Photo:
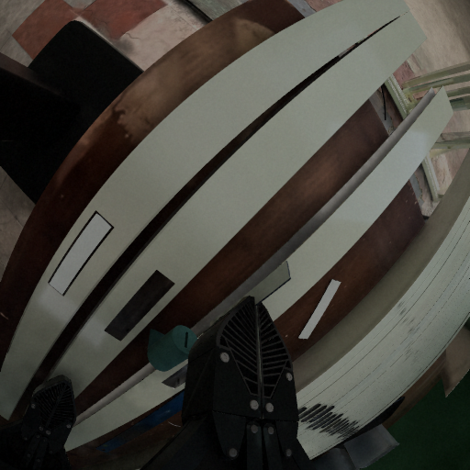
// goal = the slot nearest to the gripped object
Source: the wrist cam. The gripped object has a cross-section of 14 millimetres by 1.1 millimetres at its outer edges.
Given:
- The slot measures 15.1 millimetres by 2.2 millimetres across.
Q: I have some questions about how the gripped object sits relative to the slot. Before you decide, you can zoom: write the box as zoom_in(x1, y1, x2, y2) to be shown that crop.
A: zoom_in(160, 280, 260, 380)
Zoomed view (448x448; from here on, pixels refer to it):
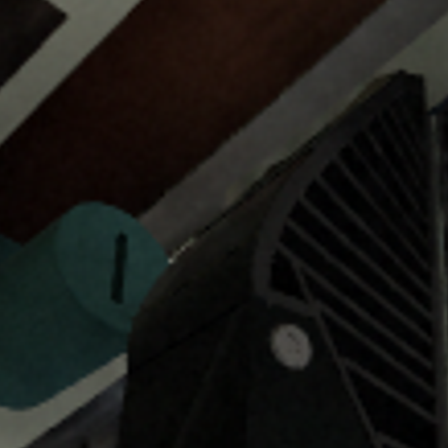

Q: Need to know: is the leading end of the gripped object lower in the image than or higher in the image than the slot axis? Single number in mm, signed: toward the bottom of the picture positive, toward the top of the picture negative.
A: 4.6

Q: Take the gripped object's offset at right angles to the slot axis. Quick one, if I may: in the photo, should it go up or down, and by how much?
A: Up, 4.6 mm

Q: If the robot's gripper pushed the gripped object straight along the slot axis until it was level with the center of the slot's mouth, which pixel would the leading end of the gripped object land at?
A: [140, 285]

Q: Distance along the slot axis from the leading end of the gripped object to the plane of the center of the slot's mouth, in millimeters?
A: 21.5 mm

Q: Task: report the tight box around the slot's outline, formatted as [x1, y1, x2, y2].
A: [110, 230, 127, 304]

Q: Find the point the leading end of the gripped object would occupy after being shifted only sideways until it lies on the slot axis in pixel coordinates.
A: [202, 206]

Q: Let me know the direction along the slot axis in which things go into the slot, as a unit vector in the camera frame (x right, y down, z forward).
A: [-0.70, 0.66, 0.27]

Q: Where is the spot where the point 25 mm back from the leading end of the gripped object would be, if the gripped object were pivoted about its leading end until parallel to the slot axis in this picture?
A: [336, 144]

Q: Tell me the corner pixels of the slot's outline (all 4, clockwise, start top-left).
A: [117, 230], [127, 236], [121, 304], [110, 299]

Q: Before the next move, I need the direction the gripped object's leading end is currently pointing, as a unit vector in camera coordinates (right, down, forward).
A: [-0.61, 0.65, 0.45]

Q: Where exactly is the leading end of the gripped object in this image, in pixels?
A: [224, 226]

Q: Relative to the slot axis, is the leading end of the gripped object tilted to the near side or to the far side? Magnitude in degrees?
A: 11.8° to the far side

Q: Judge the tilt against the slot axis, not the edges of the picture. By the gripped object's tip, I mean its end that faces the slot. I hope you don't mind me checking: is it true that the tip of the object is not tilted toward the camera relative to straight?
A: Yes

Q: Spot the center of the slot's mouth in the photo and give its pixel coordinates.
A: [119, 266]

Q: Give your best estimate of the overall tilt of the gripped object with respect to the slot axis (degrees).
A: 11.8
